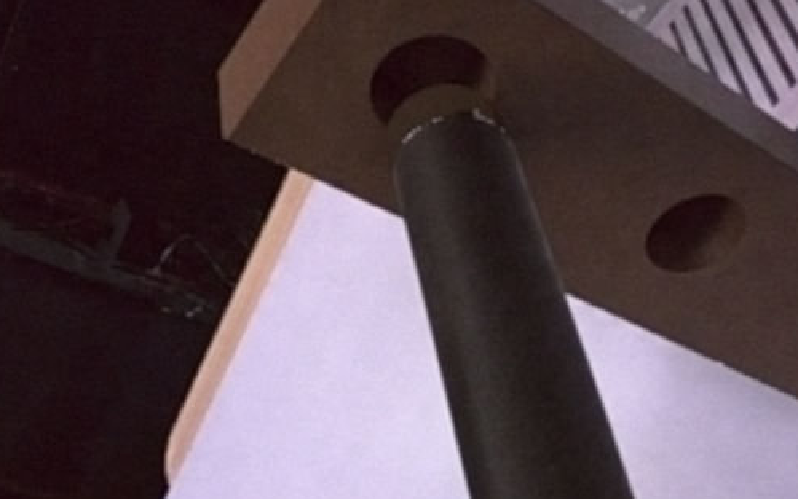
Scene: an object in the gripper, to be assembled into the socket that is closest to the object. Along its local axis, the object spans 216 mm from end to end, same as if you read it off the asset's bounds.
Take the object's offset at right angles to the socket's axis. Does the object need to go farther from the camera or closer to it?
Closer to the camera, by 2 mm.
